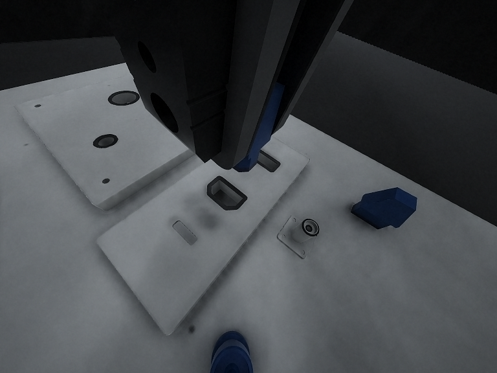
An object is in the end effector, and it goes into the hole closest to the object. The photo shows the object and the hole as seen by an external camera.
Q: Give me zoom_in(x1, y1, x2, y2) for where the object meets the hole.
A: zoom_in(160, 130, 270, 240)
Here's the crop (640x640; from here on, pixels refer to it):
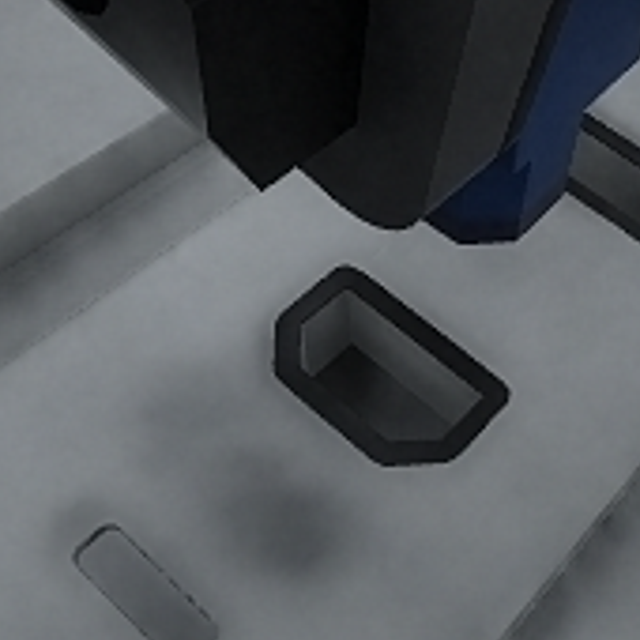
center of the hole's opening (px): (379, 369)
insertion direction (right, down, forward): [-0.11, 0.52, 0.84]
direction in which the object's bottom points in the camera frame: [-0.11, 0.54, 0.84]
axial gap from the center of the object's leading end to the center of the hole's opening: 31.5 mm
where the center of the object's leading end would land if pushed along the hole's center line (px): (413, 385)
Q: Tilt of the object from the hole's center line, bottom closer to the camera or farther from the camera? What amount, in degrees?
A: closer, 1°
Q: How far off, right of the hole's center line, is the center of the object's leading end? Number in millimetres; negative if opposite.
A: 3.3
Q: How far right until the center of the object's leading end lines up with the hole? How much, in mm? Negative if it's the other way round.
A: -3.3
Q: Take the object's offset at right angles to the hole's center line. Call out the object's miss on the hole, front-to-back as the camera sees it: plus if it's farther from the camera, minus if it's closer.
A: -1.7 mm
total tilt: 1°
